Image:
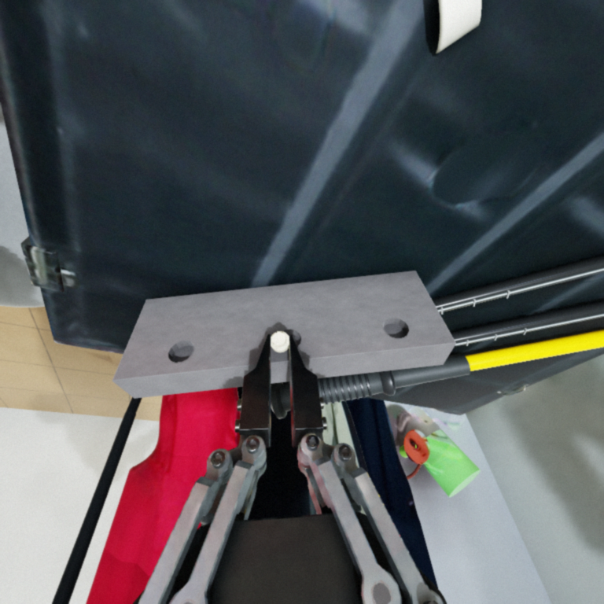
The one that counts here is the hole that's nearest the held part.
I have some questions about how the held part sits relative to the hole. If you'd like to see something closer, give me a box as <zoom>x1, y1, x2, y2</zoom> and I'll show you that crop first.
<zoom>230, 300, 330, 400</zoom>
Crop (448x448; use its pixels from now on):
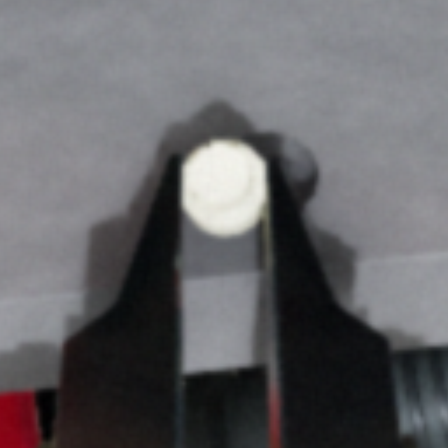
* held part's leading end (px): (227, 194)
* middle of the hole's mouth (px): (262, 177)
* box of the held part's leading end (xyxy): [184, 152, 271, 237]
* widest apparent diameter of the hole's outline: 113 px
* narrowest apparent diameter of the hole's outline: 91 px
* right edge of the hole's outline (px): (318, 165)
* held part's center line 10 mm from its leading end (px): (219, 173)
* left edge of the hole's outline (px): (207, 189)
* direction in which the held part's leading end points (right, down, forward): [0.04, 0.40, 0.92]
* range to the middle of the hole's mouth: 17.3 cm
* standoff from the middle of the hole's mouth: 4 mm
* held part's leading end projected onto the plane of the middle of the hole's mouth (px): (231, 211)
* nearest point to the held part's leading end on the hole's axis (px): (259, 159)
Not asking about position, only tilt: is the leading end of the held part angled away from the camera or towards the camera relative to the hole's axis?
away
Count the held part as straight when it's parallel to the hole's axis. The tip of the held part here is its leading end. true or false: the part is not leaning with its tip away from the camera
false
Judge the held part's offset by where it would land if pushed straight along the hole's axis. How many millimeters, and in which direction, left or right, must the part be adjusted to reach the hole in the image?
5 mm, right
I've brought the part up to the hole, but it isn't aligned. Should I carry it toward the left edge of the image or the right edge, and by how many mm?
The right edge, 5 mm
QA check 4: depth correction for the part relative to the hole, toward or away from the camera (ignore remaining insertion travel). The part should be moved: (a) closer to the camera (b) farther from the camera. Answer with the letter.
b
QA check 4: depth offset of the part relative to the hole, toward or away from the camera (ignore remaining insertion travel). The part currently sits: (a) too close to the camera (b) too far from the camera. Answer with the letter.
a
